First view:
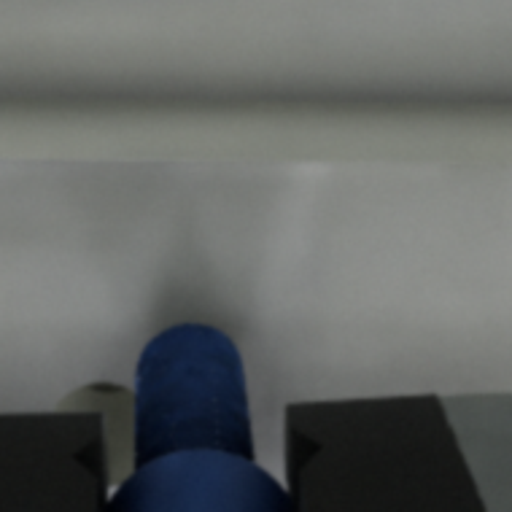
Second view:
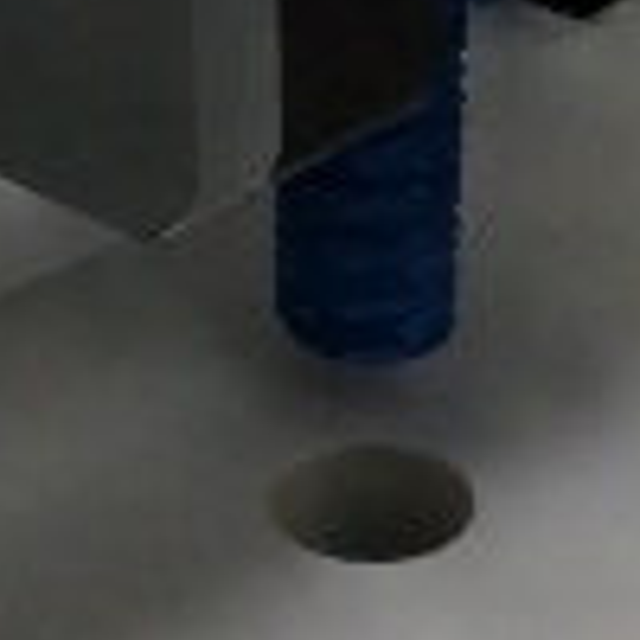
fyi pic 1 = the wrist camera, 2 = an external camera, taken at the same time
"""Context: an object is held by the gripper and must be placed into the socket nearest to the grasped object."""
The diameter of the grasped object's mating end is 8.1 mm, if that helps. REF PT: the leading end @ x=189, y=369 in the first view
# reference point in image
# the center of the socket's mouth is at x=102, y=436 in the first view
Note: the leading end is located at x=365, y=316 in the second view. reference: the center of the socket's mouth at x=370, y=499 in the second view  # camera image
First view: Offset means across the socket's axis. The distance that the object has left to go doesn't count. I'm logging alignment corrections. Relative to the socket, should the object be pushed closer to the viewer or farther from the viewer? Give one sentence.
It should be pushed farther from the viewer.
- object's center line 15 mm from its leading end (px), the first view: x=196, y=491
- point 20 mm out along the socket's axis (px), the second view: x=380, y=100
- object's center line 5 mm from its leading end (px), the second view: x=367, y=220
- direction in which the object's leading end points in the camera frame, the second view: [-0.06, 0.79, 0.61]
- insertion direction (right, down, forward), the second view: [-0.07, 0.78, 0.62]
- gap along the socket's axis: 2.9 mm
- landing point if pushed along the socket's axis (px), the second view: x=363, y=370
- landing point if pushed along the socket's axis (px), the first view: x=188, y=349
